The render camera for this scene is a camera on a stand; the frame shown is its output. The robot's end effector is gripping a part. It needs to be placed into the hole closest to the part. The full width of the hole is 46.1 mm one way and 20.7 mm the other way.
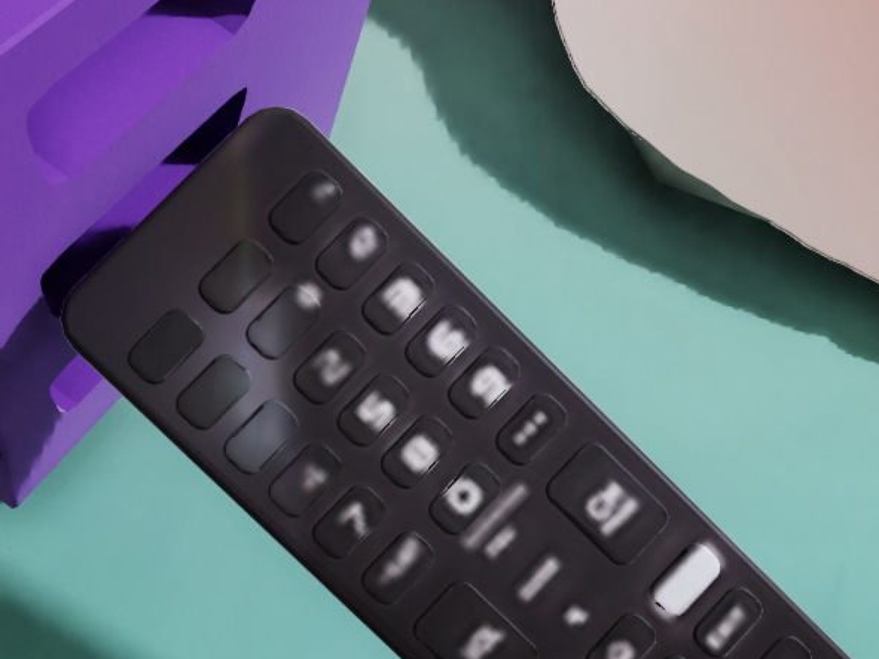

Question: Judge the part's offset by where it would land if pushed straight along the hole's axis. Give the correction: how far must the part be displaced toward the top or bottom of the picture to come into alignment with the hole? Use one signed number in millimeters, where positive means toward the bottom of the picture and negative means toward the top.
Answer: +1.8 mm

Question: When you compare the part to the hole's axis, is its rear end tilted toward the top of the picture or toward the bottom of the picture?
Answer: Down

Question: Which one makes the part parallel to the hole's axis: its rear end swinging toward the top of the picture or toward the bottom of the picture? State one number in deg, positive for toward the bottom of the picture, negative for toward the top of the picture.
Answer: -9

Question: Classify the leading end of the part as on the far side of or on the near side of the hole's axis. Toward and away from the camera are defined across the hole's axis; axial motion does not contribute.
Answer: Near side

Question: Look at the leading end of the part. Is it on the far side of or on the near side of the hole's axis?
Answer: Near side

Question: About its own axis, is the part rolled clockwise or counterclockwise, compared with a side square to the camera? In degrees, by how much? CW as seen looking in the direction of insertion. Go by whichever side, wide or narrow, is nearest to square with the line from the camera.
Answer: 3° counterclockwise

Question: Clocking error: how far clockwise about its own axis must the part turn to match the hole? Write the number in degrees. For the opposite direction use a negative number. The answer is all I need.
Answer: 28

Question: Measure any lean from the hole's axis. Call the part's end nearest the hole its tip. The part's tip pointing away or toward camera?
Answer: toward

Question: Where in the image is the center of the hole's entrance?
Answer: (149, 207)

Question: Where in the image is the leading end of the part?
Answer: (169, 206)

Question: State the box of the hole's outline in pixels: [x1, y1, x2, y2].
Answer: [40, 89, 245, 318]

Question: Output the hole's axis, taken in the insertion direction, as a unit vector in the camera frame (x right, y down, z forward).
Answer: [-0.82, -0.58, 0.04]

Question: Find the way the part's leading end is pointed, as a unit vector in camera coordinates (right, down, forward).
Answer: [-0.71, -0.70, -0.08]

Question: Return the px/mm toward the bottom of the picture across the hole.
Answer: 6.5

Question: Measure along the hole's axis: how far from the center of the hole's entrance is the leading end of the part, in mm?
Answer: 5.6 mm

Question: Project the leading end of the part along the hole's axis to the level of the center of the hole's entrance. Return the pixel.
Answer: (137, 184)
